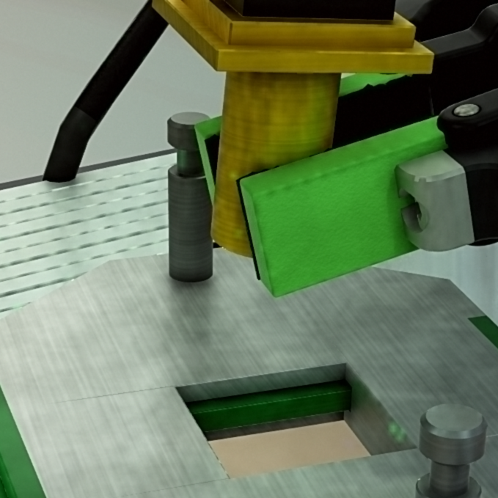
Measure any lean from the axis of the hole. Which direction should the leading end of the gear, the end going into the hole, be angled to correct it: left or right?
right
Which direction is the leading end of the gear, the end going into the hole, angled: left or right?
left
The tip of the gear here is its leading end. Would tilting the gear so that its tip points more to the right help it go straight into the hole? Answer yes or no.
yes
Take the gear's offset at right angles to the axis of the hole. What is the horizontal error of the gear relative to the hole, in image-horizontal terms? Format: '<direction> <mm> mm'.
left 6 mm
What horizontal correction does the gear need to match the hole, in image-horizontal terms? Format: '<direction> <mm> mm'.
right 6 mm
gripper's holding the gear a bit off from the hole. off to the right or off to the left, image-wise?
to the left
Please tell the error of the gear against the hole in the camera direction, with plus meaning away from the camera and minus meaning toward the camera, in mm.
+27 mm
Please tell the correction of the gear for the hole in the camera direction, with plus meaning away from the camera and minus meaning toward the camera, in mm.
-27 mm
